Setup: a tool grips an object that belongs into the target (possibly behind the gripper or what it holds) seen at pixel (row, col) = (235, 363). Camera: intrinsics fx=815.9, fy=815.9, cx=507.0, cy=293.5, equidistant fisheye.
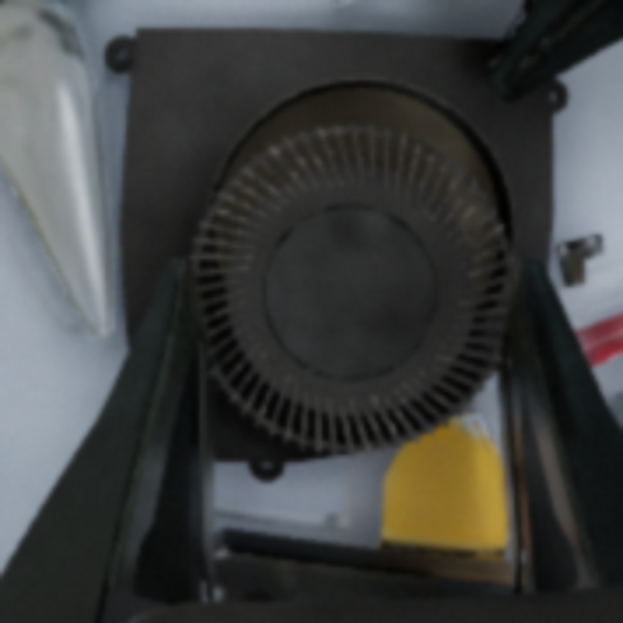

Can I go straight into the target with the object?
No. Tilt the object's rear end 6 degrees to the right and 3 degrees toward the bottom of the picture, pivoting on its leading end. Shift the object 3.6 mm to the right and 9.1 mm toward the top of the picture. Then push it straight in.
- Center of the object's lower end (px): (351, 291)
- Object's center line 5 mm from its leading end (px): (350, 293)
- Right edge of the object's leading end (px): (513, 286)
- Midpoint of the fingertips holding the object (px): (350, 283)
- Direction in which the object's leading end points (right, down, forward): [-0.15, -0.09, 0.98]
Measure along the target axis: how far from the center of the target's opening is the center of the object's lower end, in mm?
Unclear from nearly end-on: probably 2 to 19 mm. A look from the side would settle it.
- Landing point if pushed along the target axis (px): (346, 282)
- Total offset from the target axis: 9.8 mm
